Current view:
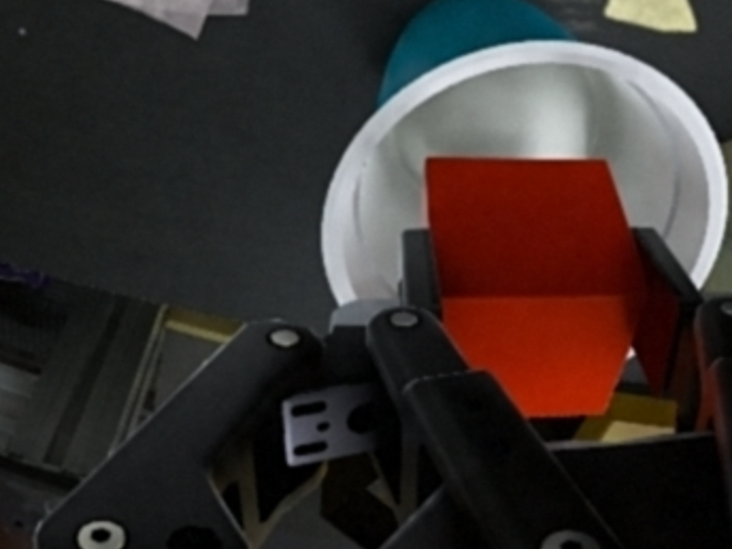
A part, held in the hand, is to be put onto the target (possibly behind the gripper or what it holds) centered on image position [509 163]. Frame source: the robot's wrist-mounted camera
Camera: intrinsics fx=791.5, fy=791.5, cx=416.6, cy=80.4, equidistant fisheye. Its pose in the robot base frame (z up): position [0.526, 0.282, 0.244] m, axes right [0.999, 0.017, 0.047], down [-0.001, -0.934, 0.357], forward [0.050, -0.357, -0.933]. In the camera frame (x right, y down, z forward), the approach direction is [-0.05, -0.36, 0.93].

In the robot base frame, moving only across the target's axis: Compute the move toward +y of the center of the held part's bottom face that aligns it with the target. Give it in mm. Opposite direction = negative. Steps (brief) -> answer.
Move to the right ≈ 5.6 mm, along [0.95, 0.32, 0.00]
Move away from the viewer ≈ 0.6 mm, along [0.32, -0.95, 0.00]
y: 5.6 × 0.32 + 0.6 × -0.95 = 1.2 mm
So: 1.2
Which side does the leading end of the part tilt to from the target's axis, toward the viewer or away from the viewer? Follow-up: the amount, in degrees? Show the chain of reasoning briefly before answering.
If it were straight, the part would be seen about 33° from end-on
It's seen about 44° from end-on
Its tail end leans 44 - 33 = 11° away from the viewer, so its leading end points toward the viewer
So: 11° toward
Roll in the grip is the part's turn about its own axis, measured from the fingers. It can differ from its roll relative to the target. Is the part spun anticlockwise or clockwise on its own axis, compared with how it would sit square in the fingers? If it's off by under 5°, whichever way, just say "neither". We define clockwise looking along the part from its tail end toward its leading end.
neither
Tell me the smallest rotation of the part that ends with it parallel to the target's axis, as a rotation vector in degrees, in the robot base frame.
[-12, 1, 0]
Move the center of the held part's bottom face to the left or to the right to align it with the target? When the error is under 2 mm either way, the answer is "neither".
Right
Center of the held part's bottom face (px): (506, 224)
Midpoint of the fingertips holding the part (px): (526, 267)
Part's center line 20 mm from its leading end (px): (516, 283)
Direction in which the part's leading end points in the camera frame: [-0.03, -0.55, 0.84]
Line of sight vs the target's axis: 29°
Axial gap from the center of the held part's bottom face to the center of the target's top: 31.4 mm
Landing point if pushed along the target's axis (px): (490, 167)
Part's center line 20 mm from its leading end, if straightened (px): (519, 269)
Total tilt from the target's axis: 12°
